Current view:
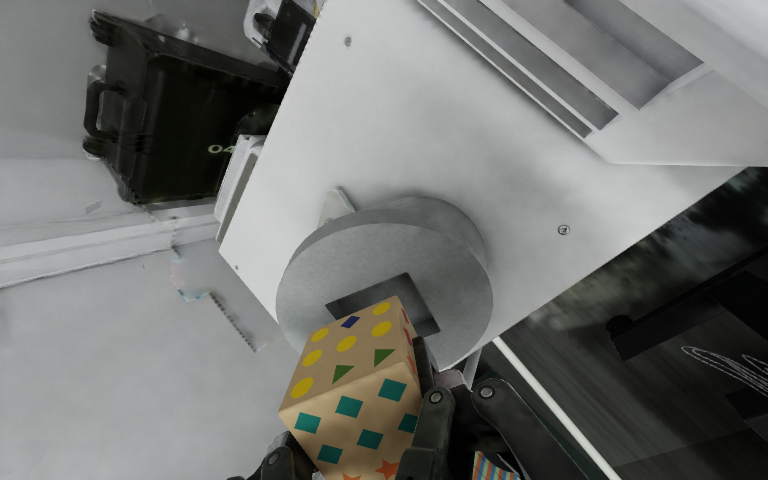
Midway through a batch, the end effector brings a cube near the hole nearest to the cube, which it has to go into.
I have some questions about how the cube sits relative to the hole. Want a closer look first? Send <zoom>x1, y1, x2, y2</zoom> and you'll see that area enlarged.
<zoom>190, 150, 520, 480</zoom>
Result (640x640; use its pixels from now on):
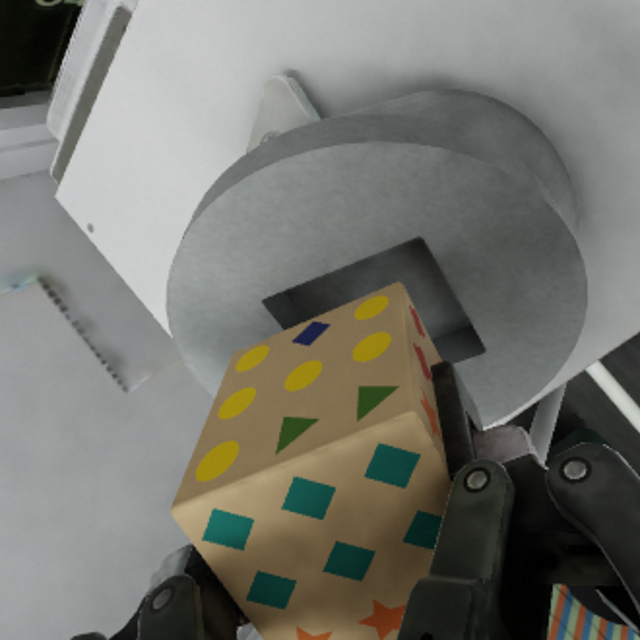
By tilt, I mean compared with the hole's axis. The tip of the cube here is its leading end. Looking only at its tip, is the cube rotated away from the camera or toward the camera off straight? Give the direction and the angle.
Away from the camera, 15°
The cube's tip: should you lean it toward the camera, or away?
toward
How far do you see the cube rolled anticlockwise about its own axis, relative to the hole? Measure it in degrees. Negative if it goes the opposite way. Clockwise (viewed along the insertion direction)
-1
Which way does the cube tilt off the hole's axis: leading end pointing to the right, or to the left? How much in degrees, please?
Right, 1 degree
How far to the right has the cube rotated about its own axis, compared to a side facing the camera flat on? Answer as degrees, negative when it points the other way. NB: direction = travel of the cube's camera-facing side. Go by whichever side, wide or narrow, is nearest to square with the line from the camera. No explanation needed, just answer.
-28
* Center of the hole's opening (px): (378, 327)
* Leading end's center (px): (356, 388)
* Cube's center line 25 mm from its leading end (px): (353, 447)
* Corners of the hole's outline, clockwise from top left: (259, 300), (421, 235), (487, 352), (343, 402)
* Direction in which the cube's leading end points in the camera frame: [-0.01, -0.28, 0.96]
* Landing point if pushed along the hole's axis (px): (356, 327)
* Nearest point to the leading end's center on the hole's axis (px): (380, 388)
